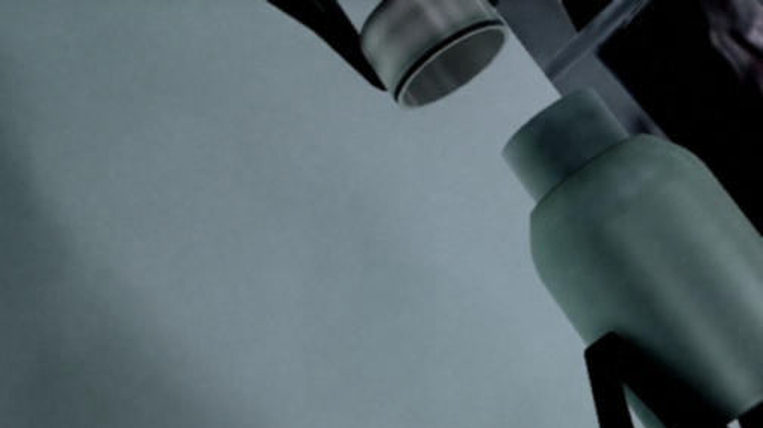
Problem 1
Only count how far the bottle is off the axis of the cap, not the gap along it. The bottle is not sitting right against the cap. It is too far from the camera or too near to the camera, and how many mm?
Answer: Too near to the camera, by 3 mm.

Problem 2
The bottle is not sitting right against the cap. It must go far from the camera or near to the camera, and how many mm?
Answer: Far from the camera, by 3 mm.

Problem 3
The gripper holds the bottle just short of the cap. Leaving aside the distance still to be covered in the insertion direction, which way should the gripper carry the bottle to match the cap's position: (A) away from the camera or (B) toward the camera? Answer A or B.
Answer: A

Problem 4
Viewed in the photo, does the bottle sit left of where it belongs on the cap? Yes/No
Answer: No

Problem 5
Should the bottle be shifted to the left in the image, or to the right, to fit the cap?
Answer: It should be shifted to the left.

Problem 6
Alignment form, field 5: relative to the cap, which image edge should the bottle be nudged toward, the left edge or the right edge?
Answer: Left edge
